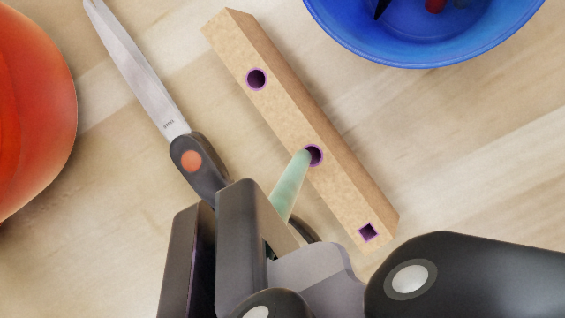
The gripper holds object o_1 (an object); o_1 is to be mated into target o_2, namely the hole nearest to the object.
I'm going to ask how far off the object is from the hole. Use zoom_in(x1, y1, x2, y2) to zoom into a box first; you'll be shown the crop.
zoom_in(260, 90, 360, 190)
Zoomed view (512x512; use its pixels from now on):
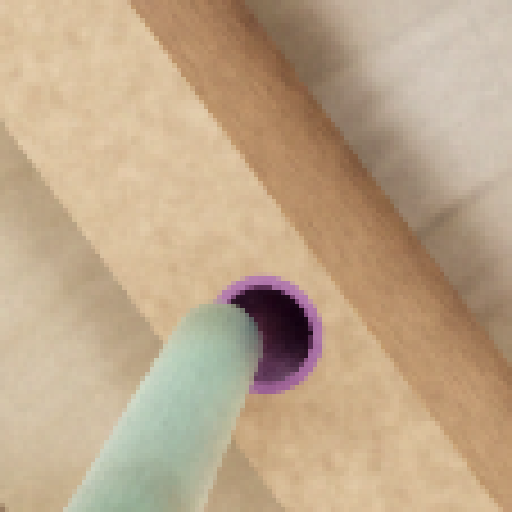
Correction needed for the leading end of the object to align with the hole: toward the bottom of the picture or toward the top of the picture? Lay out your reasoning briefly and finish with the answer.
Leading end at [218, 343], hole at [263, 334]
Gap along the axis ≈ 1.0 mm
Pushed straight in, it lands at [221, 341]
Its miss has a component of 8.2 px toward the bottom of the picture
Scale that way ≈ 12.01 px/mm
Offset = 8.2 / 12.01 = 0.7 mm
So: up
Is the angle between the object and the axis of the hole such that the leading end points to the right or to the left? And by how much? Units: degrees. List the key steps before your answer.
Leading end at [218, 343]
50 mm back along its center line: [162, 455]
If it were straight, that would be at [52, 453]
The difference has a component of 107.8 px to the right
At about 14.68 px/mm, that's 107.8 / 14.68 = 7.3 mm
Its rear end leans asin(7.3 / 50) = 8° that way, so its leading end points to the left
So: 8 degrees left
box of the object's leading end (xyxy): [174, 299, 262, 386]
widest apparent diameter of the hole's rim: 99 px
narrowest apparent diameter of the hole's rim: 94 px
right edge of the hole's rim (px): [312, 336]
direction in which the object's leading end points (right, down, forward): [0.11, -0.15, 0.98]
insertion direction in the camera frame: [0.25, -0.15, 0.96]
